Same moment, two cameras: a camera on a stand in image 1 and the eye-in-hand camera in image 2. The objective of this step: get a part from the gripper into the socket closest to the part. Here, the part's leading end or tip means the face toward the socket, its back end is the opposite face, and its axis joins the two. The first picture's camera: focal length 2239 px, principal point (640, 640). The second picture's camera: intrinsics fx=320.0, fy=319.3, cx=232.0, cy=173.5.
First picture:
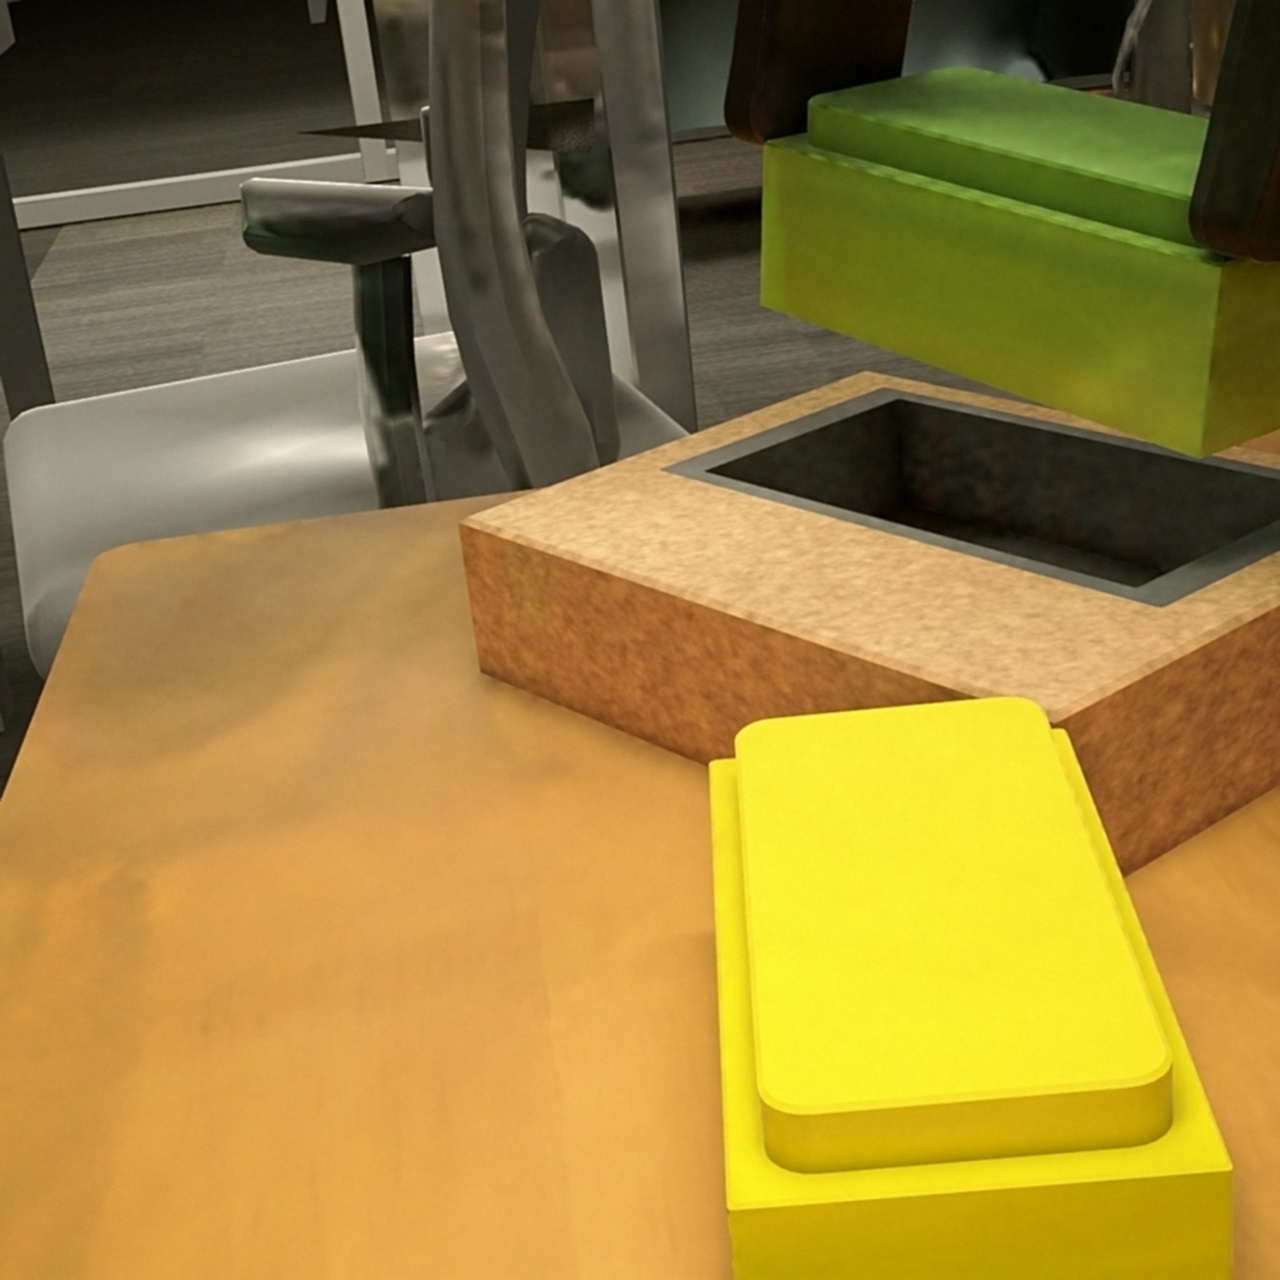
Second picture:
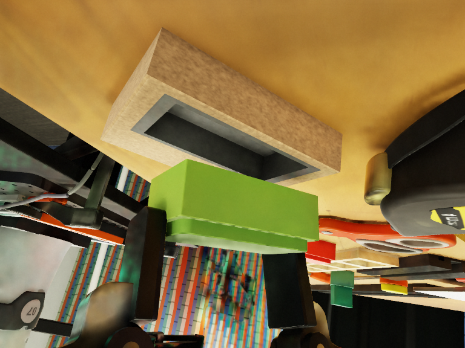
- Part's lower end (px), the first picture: (1059, 344)
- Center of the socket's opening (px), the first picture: (1001, 481)
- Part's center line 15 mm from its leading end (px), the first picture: (1069, 211)
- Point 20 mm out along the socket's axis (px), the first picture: (993, 310)
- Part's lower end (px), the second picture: (237, 187)
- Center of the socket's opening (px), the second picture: (227, 150)
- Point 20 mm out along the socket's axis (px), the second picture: (218, 193)
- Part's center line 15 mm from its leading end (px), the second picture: (235, 223)
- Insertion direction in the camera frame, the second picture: [0.17, -0.92, 0.36]
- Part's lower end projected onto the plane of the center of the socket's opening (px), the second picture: (243, 153)
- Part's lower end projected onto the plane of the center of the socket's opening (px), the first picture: (1064, 482)
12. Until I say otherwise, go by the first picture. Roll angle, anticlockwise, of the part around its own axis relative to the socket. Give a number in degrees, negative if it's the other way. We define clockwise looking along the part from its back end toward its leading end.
-1
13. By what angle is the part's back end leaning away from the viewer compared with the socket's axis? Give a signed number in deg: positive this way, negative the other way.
-3
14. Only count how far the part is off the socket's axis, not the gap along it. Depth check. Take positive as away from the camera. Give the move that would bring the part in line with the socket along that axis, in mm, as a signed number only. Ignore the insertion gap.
+1.6
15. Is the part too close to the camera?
Yes.
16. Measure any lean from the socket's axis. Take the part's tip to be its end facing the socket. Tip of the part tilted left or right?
Left
